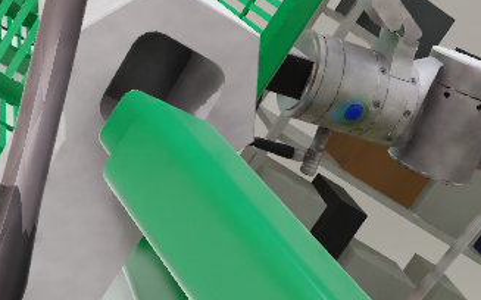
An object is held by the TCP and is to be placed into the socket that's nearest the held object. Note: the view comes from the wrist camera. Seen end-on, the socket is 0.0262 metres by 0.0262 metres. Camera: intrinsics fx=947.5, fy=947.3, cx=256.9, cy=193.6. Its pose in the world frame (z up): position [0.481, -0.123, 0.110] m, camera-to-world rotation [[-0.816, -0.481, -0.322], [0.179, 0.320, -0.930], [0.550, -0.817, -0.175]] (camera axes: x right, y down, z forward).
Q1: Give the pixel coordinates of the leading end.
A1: (136, 123)
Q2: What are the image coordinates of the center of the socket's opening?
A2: (163, 93)
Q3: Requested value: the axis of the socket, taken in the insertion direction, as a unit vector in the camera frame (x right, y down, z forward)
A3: [-0.30, -0.39, 0.87]
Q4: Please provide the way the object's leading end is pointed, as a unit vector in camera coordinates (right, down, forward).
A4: [-0.49, -0.55, 0.68]
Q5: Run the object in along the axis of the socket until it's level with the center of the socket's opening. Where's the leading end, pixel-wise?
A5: (131, 115)
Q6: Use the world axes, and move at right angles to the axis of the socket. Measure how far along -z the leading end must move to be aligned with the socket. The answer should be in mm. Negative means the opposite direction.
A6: -9
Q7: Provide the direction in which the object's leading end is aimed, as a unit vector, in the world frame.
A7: [0.45, -0.89, 0.06]
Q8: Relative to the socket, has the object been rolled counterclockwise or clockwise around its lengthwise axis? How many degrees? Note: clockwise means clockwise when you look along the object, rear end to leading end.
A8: 1.3° clockwise
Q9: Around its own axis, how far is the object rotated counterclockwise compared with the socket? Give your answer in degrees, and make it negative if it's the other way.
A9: -1.3
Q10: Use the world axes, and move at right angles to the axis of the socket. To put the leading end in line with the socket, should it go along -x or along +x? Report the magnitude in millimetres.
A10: 4 mm -x
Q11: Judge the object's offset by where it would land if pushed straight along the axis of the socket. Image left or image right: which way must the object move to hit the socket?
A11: Image right
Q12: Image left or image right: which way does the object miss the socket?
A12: Image left
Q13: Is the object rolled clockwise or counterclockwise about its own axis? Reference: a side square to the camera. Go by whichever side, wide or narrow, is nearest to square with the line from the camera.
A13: counterclockwise
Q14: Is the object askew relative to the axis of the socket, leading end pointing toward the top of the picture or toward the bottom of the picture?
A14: up
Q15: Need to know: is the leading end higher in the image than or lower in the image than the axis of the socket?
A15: lower
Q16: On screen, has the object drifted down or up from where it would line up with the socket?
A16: Down
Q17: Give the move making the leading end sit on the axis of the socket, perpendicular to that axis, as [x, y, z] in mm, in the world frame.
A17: [-3.8, -0.6, 8.7]
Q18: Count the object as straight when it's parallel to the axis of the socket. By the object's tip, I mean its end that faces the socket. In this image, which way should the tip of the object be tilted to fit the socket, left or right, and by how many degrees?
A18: Right, 12.1 degrees
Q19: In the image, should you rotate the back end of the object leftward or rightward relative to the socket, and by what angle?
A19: Leftward, 12.1°
